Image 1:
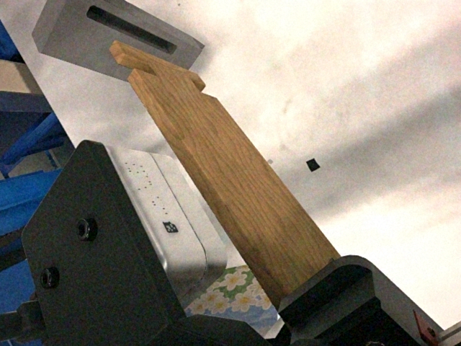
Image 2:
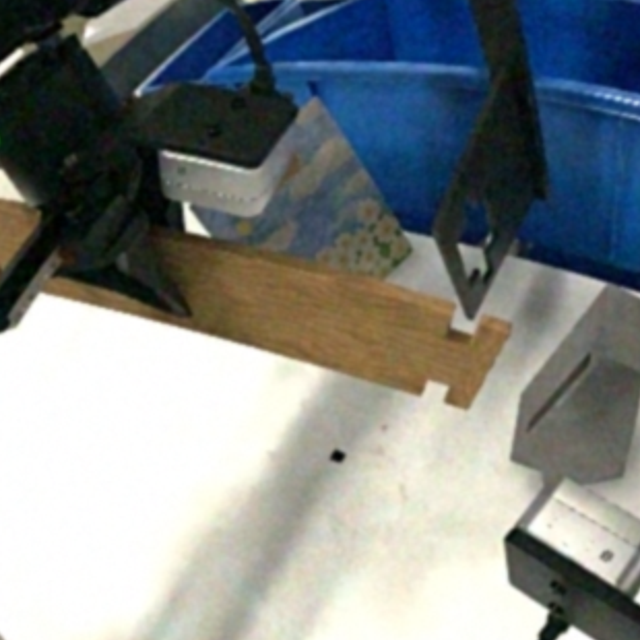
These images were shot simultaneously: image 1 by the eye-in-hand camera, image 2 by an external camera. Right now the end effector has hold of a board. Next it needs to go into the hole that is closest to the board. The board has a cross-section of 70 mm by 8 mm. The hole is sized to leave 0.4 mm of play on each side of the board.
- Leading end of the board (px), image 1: (157, 63)
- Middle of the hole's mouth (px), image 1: (136, 32)
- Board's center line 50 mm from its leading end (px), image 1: (196, 116)
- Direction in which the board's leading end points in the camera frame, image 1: [-0.53, -0.74, 0.42]
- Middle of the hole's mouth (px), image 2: (556, 395)
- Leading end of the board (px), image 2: (488, 370)
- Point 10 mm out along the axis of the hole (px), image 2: (538, 388)
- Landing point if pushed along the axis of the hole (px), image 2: (557, 397)
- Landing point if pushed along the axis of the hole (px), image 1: (136, 30)
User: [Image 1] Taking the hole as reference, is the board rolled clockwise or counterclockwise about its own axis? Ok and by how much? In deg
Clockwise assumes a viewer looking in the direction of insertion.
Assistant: Clockwise, 1°
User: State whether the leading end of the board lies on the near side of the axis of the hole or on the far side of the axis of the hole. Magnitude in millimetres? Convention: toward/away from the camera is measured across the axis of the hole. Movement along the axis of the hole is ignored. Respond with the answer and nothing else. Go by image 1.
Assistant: Near side, 1.7 mm
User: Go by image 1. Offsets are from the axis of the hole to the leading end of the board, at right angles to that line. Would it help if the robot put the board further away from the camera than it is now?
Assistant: Yes
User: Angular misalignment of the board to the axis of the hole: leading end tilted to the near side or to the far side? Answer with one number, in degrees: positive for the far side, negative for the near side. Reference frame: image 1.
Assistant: -3
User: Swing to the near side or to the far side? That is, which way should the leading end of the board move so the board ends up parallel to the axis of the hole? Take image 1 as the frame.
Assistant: Far side
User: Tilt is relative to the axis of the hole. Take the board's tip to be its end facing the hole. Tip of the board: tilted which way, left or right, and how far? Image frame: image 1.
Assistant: 2° to the left
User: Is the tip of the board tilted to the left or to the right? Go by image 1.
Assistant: The tip is tilted to the left.
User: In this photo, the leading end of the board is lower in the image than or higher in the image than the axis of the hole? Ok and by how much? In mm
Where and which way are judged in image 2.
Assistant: Lower, 0.5 mm
